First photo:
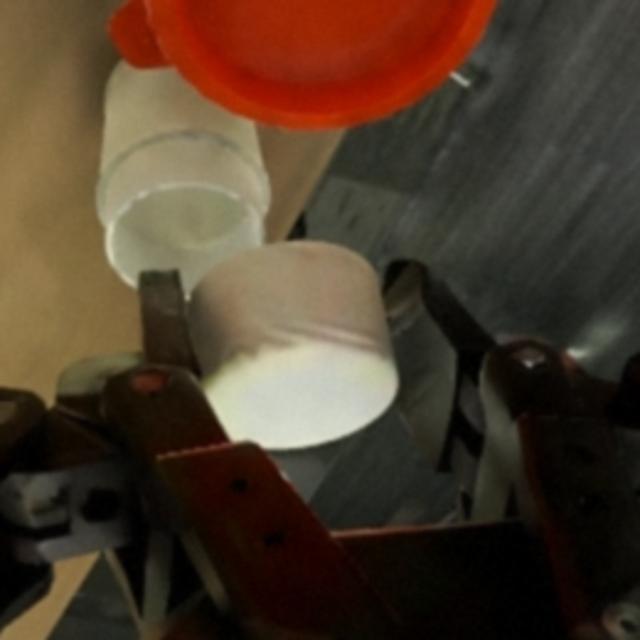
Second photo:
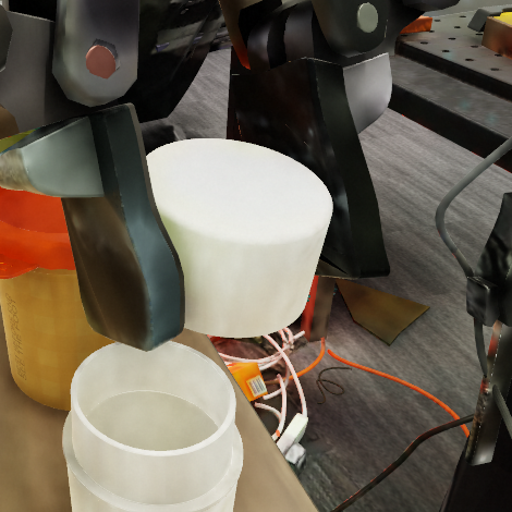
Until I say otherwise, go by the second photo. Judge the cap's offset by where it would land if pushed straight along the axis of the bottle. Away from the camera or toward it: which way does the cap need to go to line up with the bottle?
toward
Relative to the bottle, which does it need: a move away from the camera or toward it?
toward
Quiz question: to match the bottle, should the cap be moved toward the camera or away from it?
Toward it
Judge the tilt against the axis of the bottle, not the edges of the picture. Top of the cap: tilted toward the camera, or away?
Toward
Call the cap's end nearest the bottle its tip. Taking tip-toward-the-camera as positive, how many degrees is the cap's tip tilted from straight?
-4 degrees
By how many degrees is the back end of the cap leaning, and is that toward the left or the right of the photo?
7°, toward the right.
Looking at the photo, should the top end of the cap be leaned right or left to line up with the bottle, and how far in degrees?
Left, 7°
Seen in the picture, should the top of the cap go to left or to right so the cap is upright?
left
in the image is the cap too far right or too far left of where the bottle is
too far right
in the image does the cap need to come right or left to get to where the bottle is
left
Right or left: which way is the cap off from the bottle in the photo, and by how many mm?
Right, 10.0 mm
